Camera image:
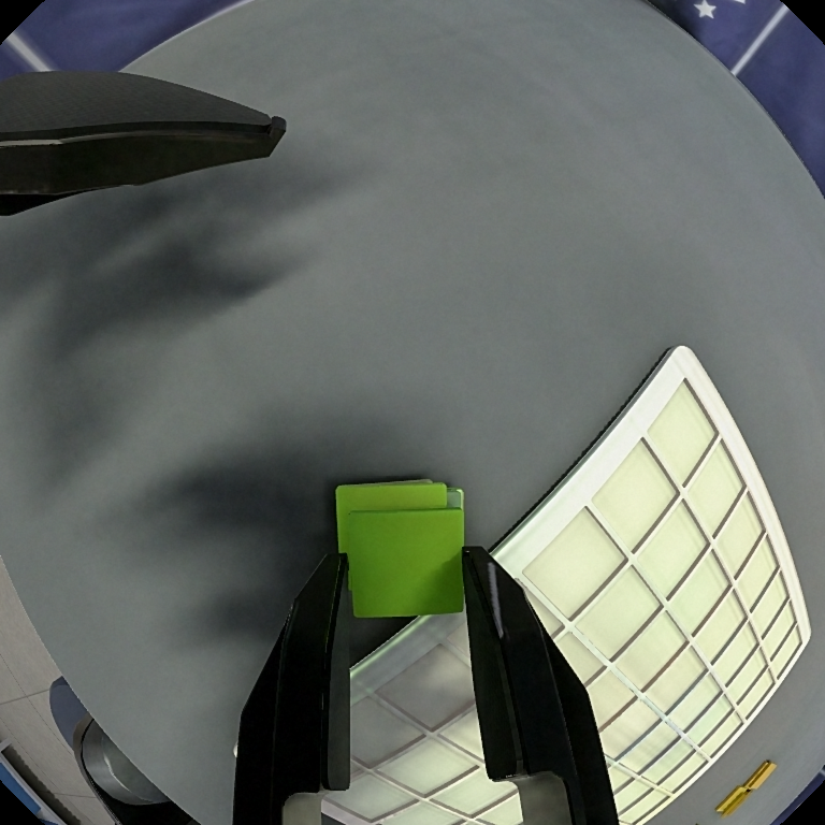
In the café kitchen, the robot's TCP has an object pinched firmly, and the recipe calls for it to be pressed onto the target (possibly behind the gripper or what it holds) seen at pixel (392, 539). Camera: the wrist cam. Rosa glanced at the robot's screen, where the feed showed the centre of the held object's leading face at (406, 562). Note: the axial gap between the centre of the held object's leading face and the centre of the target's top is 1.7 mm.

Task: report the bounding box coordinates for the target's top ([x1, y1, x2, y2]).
[334, 483, 448, 591]
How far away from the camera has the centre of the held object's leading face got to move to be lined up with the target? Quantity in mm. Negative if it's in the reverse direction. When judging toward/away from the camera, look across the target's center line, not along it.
-5.7
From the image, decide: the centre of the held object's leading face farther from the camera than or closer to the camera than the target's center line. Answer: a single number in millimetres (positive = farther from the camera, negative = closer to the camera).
+5.7
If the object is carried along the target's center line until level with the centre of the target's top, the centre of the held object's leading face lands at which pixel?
(406, 560)
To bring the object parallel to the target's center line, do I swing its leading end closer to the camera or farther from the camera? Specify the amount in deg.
0°
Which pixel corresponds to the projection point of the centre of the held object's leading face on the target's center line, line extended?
(393, 541)
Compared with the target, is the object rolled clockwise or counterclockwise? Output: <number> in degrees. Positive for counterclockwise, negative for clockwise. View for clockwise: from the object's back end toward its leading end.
0
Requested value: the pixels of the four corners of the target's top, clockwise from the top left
(334, 486), (446, 483), (448, 587), (341, 591)
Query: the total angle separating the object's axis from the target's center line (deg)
0°
